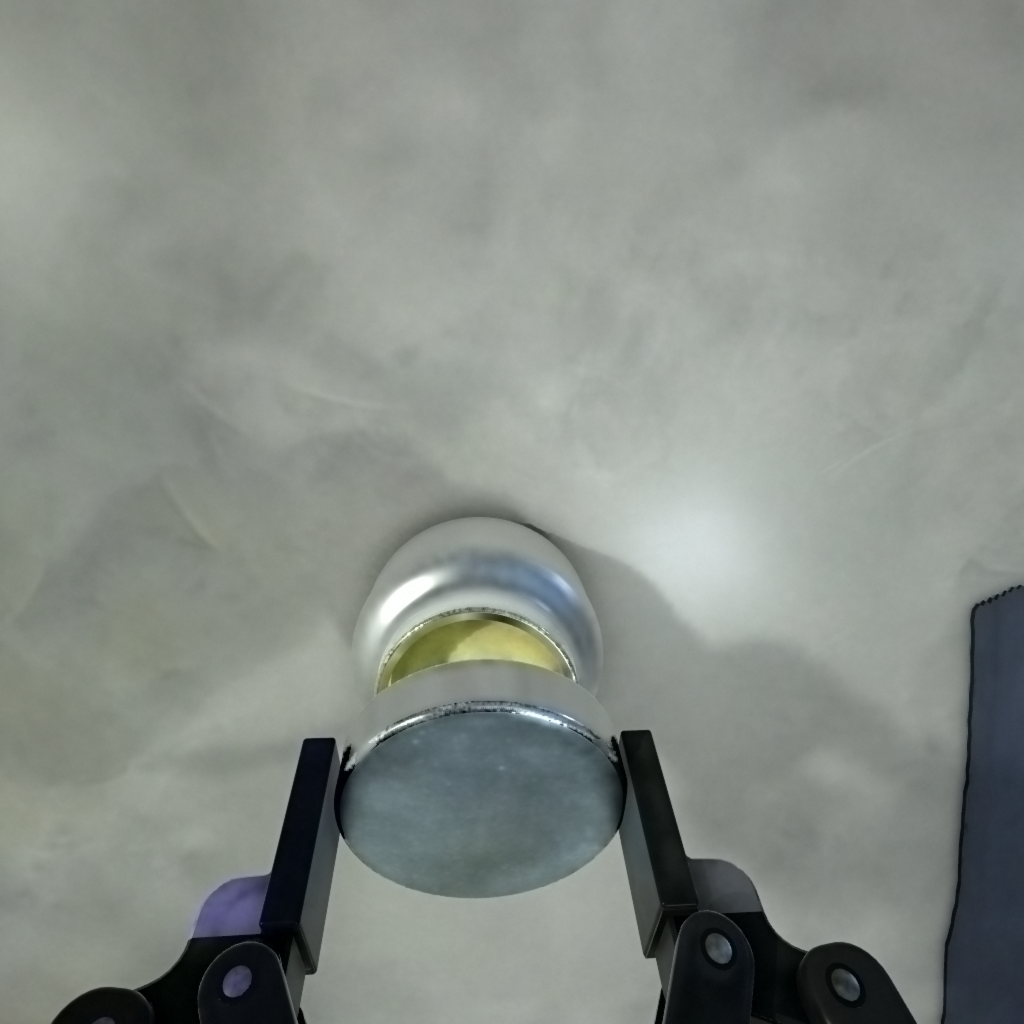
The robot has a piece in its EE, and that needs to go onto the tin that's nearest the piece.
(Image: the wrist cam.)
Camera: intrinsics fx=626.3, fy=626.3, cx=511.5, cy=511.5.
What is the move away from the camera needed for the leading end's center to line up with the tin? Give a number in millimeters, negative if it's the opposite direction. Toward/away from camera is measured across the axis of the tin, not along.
+4.5
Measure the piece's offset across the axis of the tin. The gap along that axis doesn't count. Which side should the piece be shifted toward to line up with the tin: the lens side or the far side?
the far side
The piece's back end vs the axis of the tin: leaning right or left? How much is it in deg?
Right, 1°
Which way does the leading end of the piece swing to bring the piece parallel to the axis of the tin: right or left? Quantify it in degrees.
Right, 1°
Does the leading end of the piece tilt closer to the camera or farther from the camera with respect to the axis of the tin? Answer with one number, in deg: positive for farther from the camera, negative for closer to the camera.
-14
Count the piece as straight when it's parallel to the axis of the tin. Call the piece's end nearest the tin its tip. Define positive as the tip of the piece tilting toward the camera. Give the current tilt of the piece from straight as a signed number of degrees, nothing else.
14
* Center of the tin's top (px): (477, 704)
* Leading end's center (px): (482, 762)
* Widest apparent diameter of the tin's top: 208 px
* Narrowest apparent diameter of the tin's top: 184 px
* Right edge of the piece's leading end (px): (616, 759)
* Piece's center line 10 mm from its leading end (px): (483, 800)
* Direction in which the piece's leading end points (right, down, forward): [-0.06, -0.47, 0.88]
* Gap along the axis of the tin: 32.4 mm
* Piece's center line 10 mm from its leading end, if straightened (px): (482, 791)
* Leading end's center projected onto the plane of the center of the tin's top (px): (482, 690)
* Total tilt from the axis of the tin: 14°
